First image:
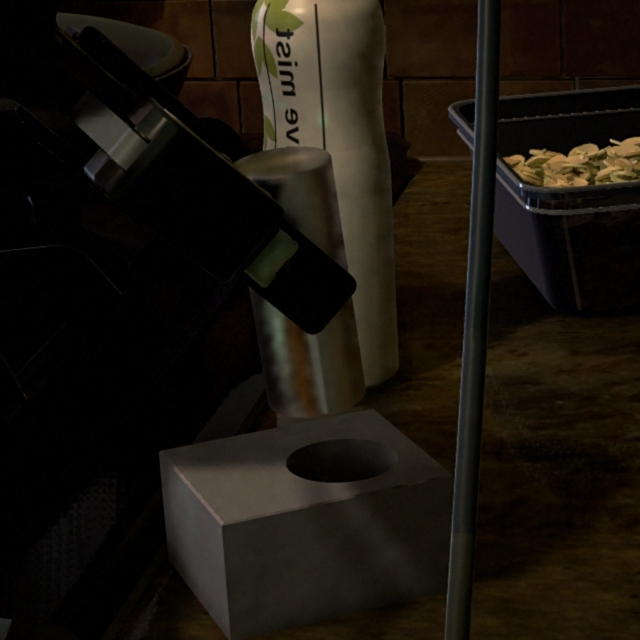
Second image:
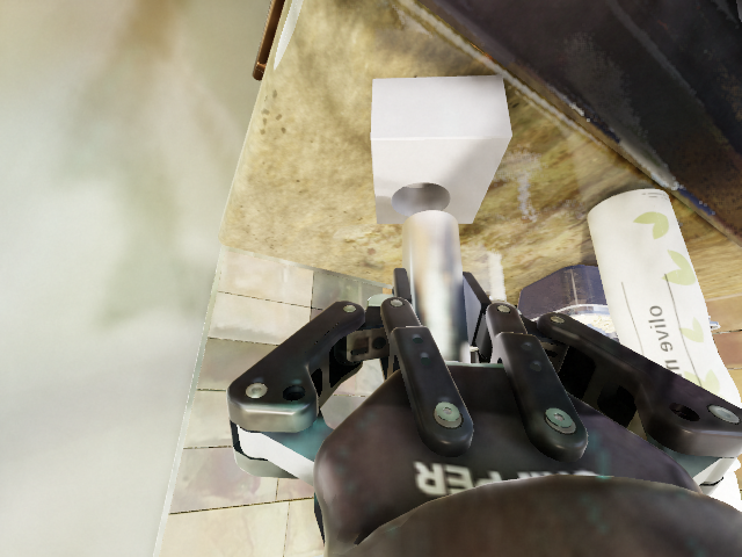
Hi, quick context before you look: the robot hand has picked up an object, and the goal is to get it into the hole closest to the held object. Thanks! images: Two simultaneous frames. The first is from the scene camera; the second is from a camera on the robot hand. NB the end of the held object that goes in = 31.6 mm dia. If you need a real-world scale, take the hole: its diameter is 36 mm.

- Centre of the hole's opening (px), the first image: (341, 460)
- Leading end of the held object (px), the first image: (317, 397)
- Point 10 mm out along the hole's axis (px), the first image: (340, 431)
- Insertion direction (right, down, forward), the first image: [0.06, 0.95, 0.32]
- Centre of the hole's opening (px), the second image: (420, 201)
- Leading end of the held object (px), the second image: (429, 227)
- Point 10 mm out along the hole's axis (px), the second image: (420, 215)
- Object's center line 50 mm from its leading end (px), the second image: (433, 310)
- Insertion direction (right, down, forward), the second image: [0.03, -0.93, 0.36]
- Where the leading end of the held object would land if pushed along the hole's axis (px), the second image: (428, 195)
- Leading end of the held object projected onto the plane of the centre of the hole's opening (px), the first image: (321, 458)
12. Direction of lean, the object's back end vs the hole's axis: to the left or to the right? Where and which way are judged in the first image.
Left
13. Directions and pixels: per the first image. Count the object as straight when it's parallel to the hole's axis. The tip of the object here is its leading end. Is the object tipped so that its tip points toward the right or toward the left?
Its tip points toward the right.
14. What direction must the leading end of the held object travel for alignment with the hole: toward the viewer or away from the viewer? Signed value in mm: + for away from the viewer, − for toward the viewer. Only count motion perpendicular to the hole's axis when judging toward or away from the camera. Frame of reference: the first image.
-2.1
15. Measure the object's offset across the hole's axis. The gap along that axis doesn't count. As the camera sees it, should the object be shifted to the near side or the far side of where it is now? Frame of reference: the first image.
the near side
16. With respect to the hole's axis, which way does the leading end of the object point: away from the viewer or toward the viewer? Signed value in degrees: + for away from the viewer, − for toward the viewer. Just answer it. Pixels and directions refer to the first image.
2.4
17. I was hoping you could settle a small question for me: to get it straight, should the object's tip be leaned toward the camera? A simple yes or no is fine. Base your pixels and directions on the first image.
Yes
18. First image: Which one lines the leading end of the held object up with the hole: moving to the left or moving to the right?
Right
